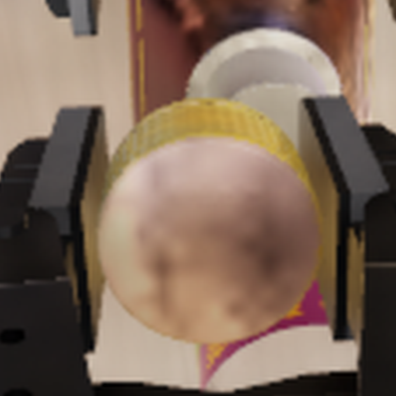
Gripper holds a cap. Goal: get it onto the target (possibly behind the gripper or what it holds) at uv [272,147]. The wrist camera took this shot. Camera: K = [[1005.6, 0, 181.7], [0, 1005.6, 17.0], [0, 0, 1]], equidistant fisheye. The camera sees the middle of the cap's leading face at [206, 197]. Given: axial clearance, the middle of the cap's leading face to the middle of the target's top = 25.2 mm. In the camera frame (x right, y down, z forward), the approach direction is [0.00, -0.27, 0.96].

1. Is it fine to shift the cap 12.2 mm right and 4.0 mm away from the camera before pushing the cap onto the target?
Not yet. Tilt the cap's back end 9 deg away from the camera, pivoting on its leading end. Then make that move, and slide it straight on.
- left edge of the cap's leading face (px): [105, 209]
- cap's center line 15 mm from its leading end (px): [208, 227]
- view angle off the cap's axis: 17 deg
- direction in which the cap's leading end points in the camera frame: [0.00, -0.12, 0.99]
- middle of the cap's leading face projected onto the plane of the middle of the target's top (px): [203, 135]
